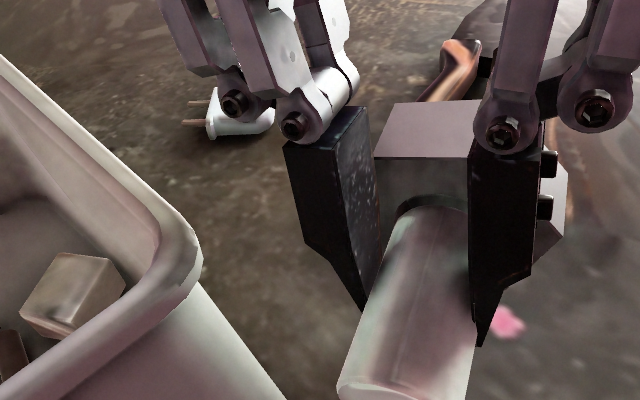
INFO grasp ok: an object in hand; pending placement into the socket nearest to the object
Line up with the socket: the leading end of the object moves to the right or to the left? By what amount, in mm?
Left, 1 mm
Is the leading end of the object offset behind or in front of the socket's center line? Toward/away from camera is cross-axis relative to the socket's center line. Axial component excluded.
Behind
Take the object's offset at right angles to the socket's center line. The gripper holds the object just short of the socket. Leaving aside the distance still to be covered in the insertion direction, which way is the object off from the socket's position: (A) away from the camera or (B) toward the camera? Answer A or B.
A
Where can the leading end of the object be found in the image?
(443, 237)
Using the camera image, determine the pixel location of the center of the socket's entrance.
(443, 229)
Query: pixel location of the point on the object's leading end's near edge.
(452, 205)
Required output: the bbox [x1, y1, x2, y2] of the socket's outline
[393, 193, 496, 261]
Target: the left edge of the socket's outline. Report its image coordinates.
(393, 216)
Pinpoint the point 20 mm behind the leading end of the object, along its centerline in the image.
(426, 295)
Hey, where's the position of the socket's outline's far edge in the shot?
(435, 258)
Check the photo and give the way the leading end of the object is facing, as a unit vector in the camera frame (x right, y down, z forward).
[0.36, -0.71, 0.61]
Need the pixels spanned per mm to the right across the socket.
3.7
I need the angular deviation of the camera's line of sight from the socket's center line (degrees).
51°
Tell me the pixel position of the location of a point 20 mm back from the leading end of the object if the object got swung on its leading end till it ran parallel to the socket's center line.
(427, 295)
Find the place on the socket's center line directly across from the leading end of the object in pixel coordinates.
(442, 233)
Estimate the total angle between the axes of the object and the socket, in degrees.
0°
